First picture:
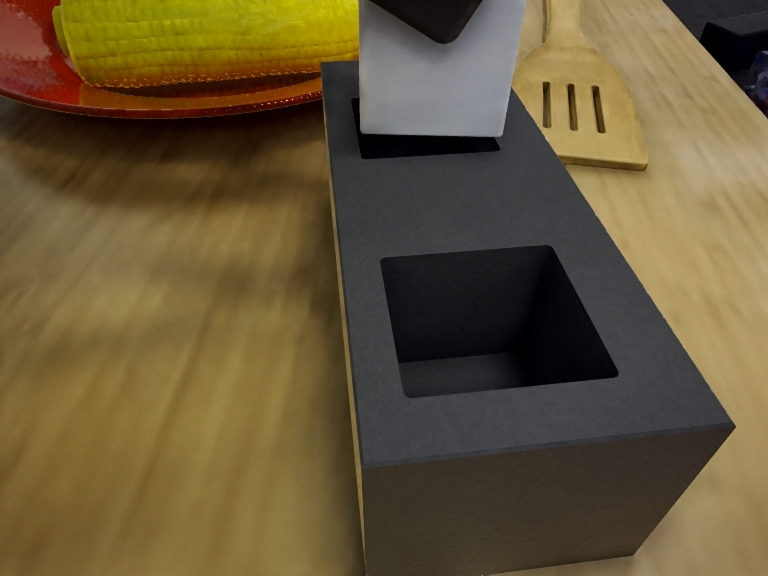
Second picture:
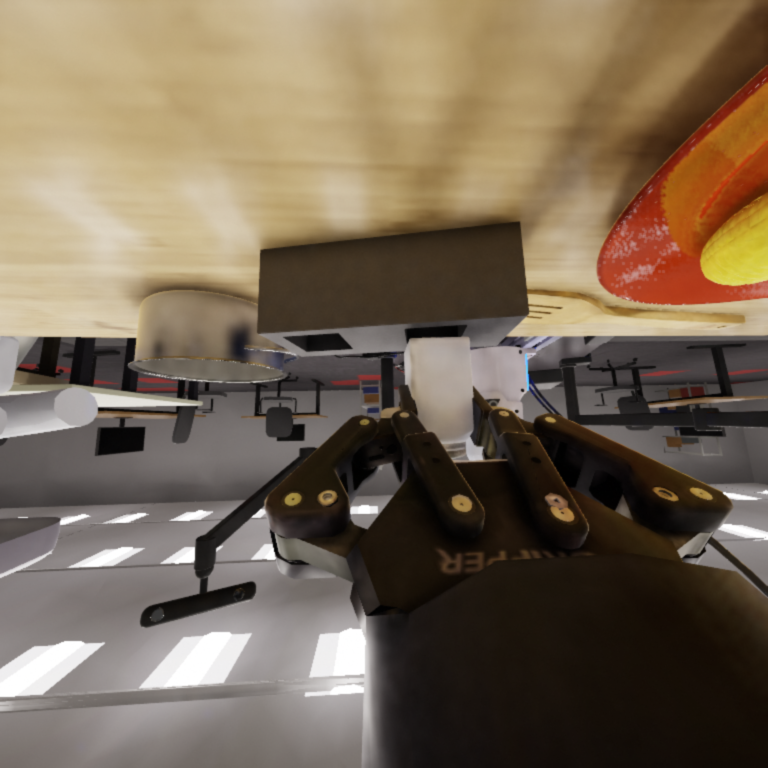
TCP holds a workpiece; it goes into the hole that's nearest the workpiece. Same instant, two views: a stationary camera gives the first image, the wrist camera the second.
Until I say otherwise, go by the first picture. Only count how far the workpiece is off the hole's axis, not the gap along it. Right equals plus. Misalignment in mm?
2 mm
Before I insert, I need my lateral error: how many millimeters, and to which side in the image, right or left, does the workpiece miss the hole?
2 mm, right
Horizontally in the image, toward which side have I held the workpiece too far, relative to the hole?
The right.
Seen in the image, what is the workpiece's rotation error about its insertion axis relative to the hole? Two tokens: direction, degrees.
clockwise 8.1
